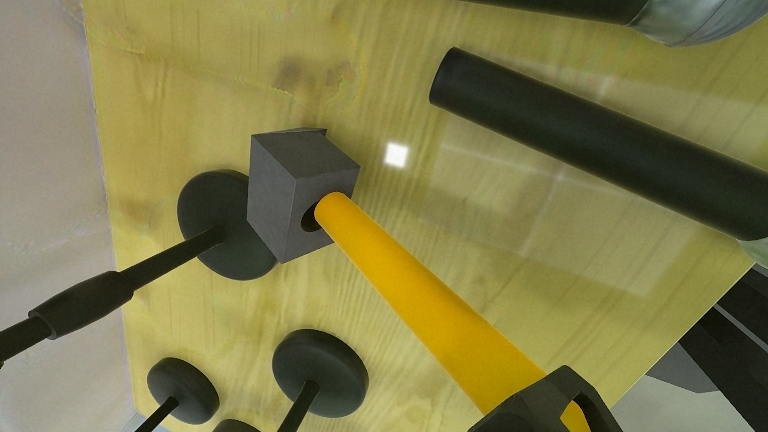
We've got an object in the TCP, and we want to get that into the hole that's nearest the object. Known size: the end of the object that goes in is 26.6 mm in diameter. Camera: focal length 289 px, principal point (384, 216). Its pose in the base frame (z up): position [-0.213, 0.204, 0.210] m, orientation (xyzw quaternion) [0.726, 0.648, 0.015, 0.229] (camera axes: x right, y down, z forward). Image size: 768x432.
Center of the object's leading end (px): (328, 205)
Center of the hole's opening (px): (319, 215)
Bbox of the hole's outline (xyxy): [300, 198, 336, 232]
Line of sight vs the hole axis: 56 degrees
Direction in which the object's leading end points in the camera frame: [-0.67, -0.61, 0.43]
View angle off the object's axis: 55 degrees
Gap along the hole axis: 0.0008 m
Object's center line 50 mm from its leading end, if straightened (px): (380, 257)
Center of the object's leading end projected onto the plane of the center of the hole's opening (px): (328, 205)
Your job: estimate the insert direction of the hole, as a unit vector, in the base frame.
[-0.54, -0.74, -0.40]
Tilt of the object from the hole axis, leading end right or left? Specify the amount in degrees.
Right, 1 degree
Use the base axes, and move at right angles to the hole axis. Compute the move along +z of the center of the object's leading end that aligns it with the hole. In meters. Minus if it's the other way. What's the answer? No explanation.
0.0036
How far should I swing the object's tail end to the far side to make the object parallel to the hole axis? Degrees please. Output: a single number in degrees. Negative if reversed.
1
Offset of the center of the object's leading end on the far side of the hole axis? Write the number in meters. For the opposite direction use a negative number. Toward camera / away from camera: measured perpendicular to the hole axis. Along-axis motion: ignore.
-0.0018
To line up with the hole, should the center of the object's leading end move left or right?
Left
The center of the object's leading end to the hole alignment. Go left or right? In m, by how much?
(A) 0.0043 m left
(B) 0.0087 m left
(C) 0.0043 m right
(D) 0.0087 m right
B
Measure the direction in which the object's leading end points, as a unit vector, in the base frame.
[-0.54, -0.73, -0.42]
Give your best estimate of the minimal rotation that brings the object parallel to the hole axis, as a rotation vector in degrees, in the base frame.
[-1, 0, 0]
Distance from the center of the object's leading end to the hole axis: 0.0089 m
